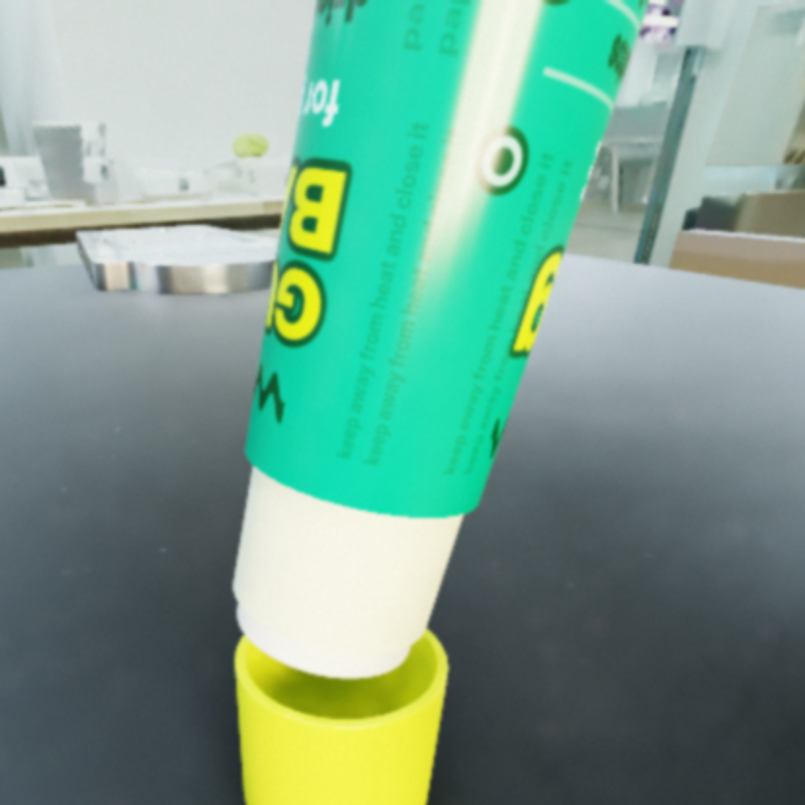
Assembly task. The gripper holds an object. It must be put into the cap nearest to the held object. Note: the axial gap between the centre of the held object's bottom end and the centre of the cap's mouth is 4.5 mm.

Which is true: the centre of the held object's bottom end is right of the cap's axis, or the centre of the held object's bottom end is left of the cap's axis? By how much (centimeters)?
Left, 0.27 cm

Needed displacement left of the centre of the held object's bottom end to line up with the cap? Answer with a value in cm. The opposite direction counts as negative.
-0.27

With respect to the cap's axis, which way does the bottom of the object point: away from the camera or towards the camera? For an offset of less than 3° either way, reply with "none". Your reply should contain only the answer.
Towards

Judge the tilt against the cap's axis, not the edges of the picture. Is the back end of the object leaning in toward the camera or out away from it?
away

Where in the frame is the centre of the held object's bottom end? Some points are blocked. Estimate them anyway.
(322, 630)

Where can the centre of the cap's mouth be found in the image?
(340, 655)

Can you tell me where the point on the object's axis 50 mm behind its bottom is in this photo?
(420, 232)

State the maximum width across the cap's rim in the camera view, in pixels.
192 px

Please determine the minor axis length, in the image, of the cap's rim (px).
115 px

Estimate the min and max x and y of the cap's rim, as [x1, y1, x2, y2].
[245, 603, 437, 719]

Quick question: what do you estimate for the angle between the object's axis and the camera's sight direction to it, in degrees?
61°

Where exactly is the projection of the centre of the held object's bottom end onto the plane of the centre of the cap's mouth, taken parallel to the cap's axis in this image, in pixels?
(321, 655)

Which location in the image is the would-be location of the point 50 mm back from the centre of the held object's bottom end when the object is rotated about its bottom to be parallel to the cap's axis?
(334, 226)

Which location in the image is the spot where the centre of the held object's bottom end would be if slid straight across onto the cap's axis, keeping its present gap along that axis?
(341, 629)

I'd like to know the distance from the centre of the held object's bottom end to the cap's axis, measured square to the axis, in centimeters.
0.27 cm
